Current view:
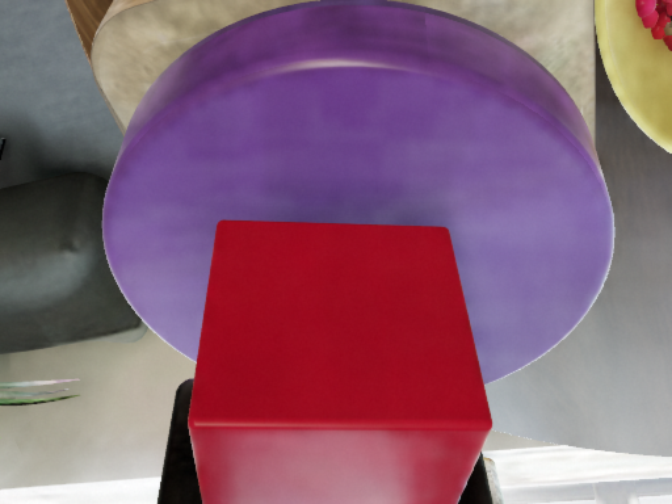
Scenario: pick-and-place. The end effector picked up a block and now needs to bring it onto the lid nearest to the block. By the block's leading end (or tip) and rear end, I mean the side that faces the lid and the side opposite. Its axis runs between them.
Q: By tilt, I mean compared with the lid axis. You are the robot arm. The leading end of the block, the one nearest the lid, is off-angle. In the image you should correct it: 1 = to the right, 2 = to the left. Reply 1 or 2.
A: 1
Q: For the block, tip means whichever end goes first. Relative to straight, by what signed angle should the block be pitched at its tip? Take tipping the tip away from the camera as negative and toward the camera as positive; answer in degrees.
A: +3°
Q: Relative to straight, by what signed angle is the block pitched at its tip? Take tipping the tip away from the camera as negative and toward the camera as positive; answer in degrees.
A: -3°
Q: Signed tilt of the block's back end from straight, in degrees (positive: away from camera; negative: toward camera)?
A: -3°
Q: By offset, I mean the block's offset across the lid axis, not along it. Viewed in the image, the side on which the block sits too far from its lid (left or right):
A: Left
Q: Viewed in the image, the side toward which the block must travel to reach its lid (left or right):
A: Right
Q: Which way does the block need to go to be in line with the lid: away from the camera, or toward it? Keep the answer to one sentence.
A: It needs to go away from the camera.
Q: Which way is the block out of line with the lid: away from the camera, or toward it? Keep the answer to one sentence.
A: It is out of line toward the camera.
